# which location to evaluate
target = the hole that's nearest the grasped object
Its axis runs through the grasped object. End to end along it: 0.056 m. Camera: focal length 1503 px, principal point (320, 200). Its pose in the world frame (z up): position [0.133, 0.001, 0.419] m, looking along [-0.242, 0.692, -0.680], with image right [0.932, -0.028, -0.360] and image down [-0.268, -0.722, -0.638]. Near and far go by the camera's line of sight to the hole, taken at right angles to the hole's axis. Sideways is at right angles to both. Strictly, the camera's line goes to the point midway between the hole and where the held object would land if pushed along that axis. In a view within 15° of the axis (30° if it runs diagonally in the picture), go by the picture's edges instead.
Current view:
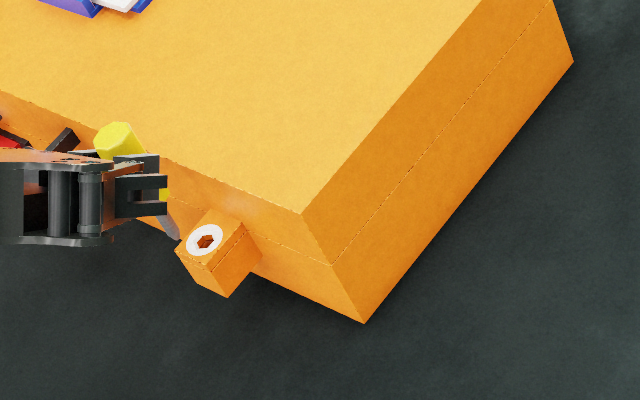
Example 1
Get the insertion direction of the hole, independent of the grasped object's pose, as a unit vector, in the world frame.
[0.00, 0.00, -1.00]

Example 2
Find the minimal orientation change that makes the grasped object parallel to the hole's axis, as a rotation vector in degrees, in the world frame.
[2, 0, 0]

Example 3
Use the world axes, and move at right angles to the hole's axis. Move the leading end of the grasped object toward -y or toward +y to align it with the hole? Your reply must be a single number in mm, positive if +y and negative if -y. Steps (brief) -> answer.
Move to the right ≈ 7.8 mm, along [0.90, 0.44, 0.00]
Move further from the camera ≈ -1.0 mm, along [-0.44, 0.90, 0.00]
y: 7.8 × 0.44 + -1.0 × 0.9 = 2.5 mm
Answer: 2.5

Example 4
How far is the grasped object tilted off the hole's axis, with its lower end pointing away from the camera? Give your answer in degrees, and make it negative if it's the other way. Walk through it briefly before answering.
Lower end at (177, 238)
50 mm back along its center line: (118, 146)
If it were straight, that would be at (117, 149)
The difference has a component of 2.1 px further from the camera
At about 1.74 px/mm, that's 2.1 / 1.74 = 1.2 mm
Its top leans asin(1.2 / 50) = 1° that way, so its lower end points nearer to the camera
Answer: -1

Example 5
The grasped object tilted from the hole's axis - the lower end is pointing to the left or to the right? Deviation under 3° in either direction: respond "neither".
neither

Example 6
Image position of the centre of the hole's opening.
(204, 240)

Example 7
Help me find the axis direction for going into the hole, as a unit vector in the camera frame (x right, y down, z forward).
[0.36, 0.64, 0.68]

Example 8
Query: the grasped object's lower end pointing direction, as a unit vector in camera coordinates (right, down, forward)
[0.35, 0.66, 0.66]

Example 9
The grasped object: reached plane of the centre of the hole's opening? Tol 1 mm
No

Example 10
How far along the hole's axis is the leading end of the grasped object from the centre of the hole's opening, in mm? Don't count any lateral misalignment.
7.1 mm

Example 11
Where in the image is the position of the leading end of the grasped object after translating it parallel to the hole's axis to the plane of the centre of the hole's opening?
(185, 250)
